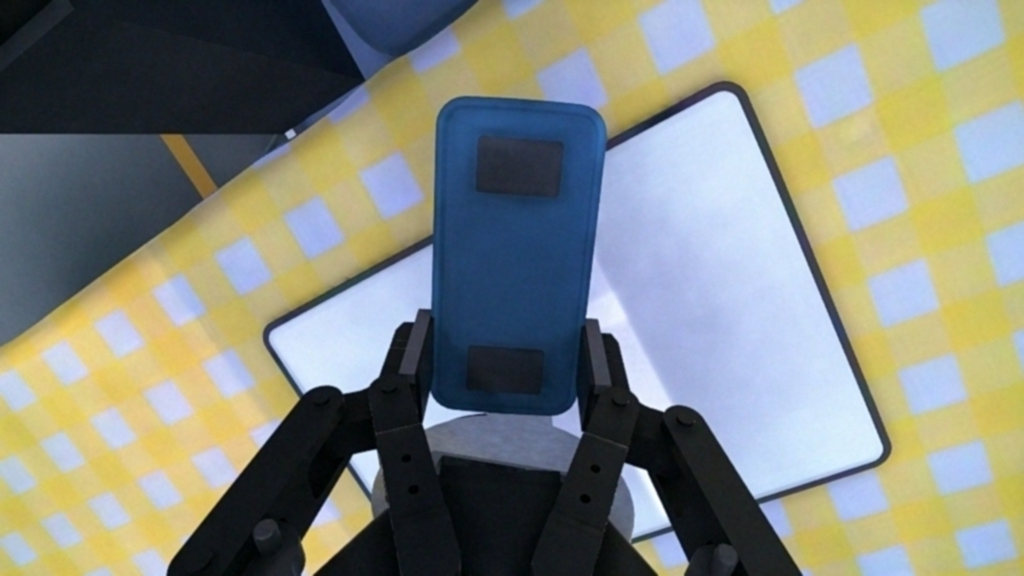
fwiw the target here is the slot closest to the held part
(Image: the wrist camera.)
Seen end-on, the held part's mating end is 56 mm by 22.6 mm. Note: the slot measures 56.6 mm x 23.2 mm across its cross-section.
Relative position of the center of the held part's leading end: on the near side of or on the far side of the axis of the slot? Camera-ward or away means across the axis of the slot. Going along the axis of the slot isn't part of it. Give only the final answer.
far side
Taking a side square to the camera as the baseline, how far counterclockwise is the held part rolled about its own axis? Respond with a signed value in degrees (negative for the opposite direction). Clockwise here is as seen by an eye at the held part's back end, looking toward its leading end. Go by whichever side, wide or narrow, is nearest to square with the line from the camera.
1
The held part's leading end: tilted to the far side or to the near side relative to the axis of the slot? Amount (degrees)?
near side, 1°
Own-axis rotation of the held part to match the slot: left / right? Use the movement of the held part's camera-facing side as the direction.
left
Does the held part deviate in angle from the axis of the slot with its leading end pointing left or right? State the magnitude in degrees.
right, 1°
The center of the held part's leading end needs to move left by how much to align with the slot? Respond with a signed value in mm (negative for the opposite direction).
-3.9
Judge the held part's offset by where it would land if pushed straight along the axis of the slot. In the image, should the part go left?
No
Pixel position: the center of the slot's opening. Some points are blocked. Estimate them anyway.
(504, 484)
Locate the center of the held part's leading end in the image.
(502, 400)
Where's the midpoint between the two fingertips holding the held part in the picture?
(507, 337)
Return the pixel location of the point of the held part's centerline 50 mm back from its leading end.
(510, 280)
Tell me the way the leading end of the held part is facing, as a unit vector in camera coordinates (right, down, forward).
[-0.07, 0.96, 0.28]
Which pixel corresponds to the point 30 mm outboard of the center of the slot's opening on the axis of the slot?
(511, 416)
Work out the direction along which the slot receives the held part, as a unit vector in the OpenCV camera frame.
[-0.09, 0.95, 0.30]
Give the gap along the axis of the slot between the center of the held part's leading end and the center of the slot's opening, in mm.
25.5 mm
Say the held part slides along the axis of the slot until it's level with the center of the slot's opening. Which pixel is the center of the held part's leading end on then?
(497, 454)
